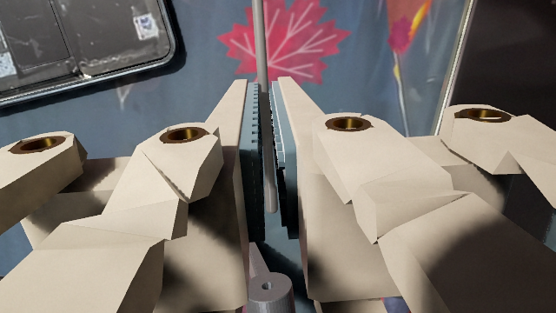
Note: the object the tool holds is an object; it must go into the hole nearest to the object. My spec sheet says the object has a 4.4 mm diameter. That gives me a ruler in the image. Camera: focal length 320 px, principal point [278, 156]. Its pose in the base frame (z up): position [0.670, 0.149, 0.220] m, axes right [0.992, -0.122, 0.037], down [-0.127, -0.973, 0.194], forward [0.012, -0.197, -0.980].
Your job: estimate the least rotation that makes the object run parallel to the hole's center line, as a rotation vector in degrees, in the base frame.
[-5, 0, 3]

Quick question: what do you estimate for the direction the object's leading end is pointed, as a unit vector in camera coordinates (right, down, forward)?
[0.06, 0.96, 0.28]

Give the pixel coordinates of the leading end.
[272, 211]

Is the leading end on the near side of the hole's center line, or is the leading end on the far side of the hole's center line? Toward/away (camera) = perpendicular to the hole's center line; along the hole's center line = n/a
Near side

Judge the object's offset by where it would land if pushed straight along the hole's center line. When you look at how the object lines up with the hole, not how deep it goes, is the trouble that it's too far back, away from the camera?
No

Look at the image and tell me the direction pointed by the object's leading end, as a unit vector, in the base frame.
[-0.06, -0.99, -0.09]

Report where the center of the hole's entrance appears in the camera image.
[267, 285]

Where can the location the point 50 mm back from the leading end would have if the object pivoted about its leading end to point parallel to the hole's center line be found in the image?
[252, 65]

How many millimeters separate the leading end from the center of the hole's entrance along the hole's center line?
35.2 mm

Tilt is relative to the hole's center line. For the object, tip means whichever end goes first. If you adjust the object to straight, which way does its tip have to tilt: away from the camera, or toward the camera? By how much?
Toward the camera, 5 degrees

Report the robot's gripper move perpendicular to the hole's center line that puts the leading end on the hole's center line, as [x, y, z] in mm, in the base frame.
[-6.1, 0.0, -10.1]

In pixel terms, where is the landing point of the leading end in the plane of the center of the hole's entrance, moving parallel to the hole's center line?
[284, 299]

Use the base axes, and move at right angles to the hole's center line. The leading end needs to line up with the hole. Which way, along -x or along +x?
-x

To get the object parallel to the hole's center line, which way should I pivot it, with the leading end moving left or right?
Right

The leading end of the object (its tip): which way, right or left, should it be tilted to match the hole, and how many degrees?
Right, 3°

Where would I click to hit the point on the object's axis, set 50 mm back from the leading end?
[261, 64]
